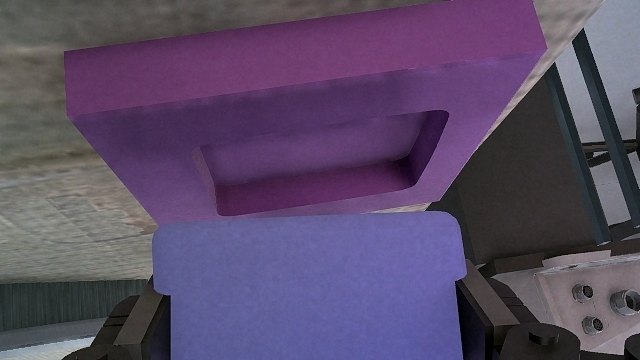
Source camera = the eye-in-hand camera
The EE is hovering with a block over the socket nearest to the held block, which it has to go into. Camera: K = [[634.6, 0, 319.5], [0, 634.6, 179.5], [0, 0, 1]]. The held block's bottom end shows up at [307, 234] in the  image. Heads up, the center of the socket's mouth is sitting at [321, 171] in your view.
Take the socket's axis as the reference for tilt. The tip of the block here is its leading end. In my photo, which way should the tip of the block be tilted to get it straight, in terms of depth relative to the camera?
Away from the camera

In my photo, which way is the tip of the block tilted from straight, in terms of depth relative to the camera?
Toward the camera

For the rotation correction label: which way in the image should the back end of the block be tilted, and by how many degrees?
Right, 7°

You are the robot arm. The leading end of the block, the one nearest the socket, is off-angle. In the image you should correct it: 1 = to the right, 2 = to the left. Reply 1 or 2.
2

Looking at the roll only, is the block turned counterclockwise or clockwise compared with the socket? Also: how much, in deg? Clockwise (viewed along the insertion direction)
Counterclockwise, 1°

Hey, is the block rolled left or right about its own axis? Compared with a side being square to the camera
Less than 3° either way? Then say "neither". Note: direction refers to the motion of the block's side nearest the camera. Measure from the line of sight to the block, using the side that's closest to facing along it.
neither

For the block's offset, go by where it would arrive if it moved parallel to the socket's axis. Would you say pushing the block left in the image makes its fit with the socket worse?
Yes

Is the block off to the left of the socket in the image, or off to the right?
It's off to the left.

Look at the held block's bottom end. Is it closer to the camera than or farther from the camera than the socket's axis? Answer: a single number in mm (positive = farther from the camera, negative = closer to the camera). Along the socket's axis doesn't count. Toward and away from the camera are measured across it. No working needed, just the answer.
-20

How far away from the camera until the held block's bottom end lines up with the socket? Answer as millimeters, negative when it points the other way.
20
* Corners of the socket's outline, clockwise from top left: [186, 145], [460, 105], [414, 188], [220, 218]
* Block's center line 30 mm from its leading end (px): [312, 347]
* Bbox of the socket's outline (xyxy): [186, 105, 460, 218]
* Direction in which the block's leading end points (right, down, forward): [-0.05, -0.98, 0.21]
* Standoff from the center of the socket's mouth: 24 mm
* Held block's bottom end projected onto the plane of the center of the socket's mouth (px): [293, 152]
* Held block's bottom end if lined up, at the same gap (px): [334, 245]
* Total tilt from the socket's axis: 9°
